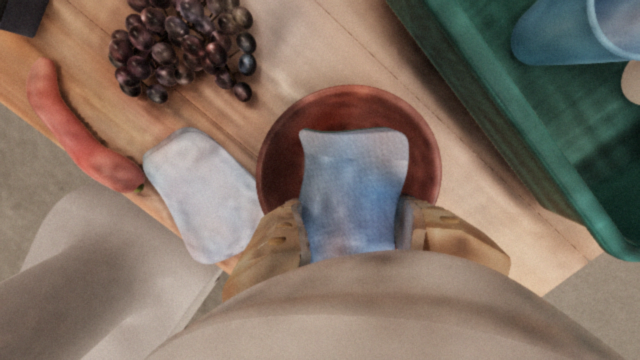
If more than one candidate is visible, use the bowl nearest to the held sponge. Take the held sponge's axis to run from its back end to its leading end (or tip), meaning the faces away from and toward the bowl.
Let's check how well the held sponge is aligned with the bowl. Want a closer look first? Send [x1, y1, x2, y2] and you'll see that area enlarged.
[200, 0, 560, 360]
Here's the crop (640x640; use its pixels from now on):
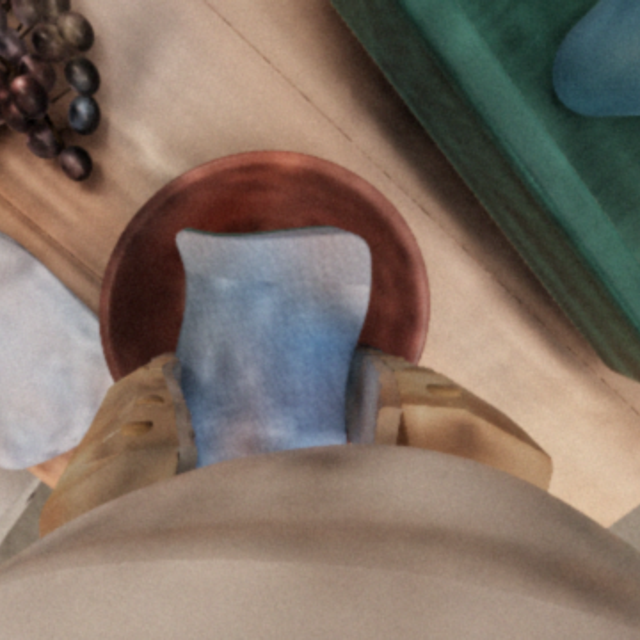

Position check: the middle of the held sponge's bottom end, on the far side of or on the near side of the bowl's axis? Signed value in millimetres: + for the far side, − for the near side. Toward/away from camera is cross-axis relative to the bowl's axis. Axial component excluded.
14.9

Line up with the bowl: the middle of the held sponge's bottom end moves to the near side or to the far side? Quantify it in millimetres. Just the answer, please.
14.9 mm to the near side

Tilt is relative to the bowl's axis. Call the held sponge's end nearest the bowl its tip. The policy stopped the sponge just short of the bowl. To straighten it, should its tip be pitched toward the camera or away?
Its tip should be pitched away from the camera.

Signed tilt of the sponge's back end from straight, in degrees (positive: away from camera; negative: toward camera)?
+3°

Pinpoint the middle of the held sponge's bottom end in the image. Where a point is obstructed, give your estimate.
x=263, y=362

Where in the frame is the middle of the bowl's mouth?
x=258, y=325

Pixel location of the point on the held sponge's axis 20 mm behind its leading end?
x=264, y=382

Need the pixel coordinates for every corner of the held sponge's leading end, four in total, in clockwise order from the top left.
x=181, y=227, x=355, y=226, x=333, y=479, x=190, y=471

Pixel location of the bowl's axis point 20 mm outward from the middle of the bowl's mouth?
x=259, y=337

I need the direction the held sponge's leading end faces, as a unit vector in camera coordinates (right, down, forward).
[0.09, -0.29, 0.95]

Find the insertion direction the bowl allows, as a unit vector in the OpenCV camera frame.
[0.08, -0.24, 0.97]

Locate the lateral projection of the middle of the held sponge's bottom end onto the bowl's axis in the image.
x=258, y=330

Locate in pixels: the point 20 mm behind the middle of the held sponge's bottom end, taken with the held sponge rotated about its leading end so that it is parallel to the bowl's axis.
x=265, y=380

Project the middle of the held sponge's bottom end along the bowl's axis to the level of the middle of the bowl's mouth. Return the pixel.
x=262, y=355
